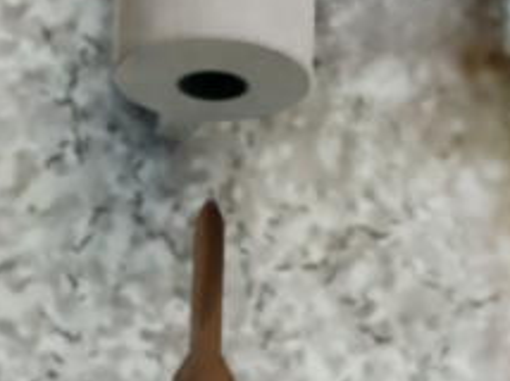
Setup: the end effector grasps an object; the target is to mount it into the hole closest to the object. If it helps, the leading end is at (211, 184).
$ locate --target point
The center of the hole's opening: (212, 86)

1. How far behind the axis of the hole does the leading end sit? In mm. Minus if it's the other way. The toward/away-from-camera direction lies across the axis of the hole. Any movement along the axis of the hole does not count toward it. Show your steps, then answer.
Leading end at (211, 184), hole at (212, 86)
Gap along the axis ≈ 18.5 mm
Pushed straight in, it lands at (214, 71)
Its miss has a component of 15.3 px toward the viewer
Scale that way ≈ 2.57 px/mm
Offset = 15.3 / 2.57 = 6.0 mm
=> -6.0
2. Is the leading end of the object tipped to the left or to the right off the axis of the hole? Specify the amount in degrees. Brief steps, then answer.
Leading end at (211, 184)
20 mm back along its center line: (206, 302)
If it were straight, that would be at (207, 306)
The difference has a component of 1.2 px to the left
At about 6.26 px/mm, that's 1.2 / 6.26 = 0.2 mm
Its back end leans asin(0.2 / 20) = 1° that way, so its leading end points to the right
=> 1° right
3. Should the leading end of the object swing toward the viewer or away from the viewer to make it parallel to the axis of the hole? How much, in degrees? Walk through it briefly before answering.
If it were straight, the object would be seen about 76° from end-on
It's seen about 64° from end-on
Its back end leans 76 - 64 = 12° toward the viewer, so its leading end points away from the viewer
=> 12° toward
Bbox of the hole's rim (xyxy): [180, 72, 245, 99]
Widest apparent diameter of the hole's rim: 66 px
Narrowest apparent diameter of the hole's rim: 28 px
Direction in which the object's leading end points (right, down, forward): [0.03, -0.98, 0.21]
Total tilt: 12°
